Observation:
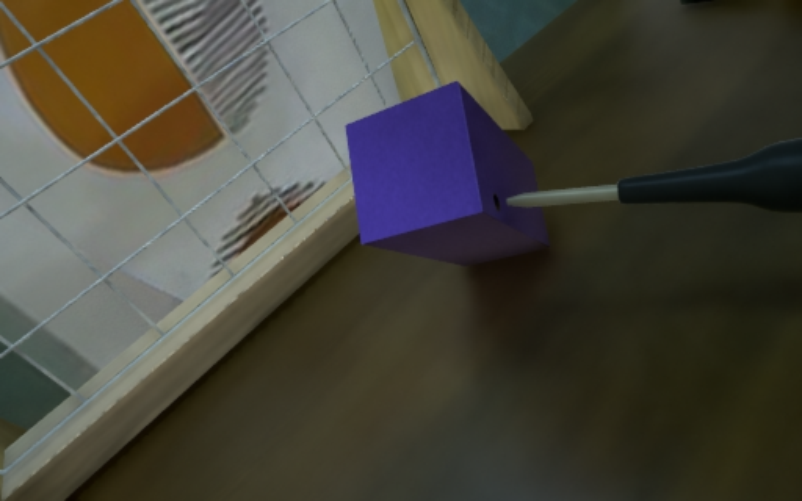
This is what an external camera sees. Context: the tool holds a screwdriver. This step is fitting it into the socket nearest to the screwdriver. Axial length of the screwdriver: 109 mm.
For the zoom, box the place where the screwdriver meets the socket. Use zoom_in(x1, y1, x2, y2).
zoom_in(460, 120, 620, 280)
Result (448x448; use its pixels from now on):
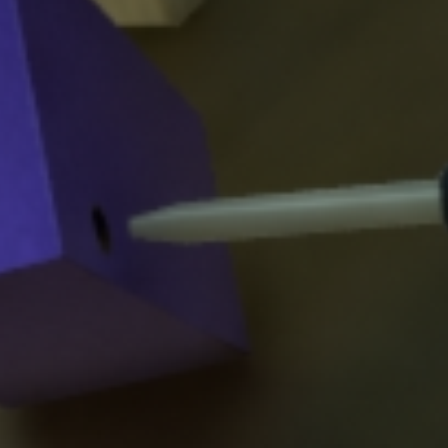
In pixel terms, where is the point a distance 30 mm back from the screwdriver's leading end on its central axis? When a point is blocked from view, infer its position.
(400, 204)
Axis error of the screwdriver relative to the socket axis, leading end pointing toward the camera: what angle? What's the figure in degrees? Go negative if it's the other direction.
1
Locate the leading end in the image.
(131, 227)
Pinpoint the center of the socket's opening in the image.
(101, 230)
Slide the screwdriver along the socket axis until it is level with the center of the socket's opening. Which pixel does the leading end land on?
(117, 231)
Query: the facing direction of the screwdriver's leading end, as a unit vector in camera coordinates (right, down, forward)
[-0.91, 0.05, 0.41]
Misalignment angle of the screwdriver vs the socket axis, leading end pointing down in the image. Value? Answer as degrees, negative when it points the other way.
-10
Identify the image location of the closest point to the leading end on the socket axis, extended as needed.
(116, 226)
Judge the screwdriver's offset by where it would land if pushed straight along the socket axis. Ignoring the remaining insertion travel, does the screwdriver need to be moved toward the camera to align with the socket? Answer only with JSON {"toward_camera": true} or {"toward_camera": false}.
{"toward_camera": true}
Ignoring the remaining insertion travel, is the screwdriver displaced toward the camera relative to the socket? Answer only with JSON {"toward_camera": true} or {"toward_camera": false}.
{"toward_camera": false}
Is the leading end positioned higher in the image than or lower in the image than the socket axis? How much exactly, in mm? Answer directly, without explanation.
Lower, 1 mm
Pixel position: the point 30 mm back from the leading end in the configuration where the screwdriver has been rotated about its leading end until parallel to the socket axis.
(393, 157)
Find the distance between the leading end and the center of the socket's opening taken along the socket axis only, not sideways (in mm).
2 mm
